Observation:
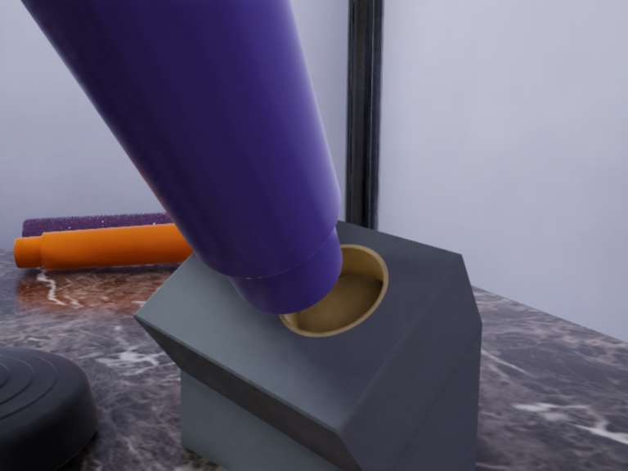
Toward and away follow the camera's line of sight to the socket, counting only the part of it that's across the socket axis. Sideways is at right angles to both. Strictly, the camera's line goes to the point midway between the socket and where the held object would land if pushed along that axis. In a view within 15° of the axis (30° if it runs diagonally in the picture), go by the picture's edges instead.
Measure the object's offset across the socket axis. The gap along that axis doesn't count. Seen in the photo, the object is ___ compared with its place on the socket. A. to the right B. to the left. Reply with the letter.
B
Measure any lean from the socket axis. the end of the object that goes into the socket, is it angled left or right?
left
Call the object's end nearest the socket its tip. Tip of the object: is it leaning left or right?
Left.
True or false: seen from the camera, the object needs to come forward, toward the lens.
False
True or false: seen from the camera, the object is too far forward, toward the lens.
True
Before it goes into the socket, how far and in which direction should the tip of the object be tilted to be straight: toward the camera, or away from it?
13.1° toward the camera
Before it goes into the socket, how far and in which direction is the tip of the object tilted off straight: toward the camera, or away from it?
13.1° away from the camera
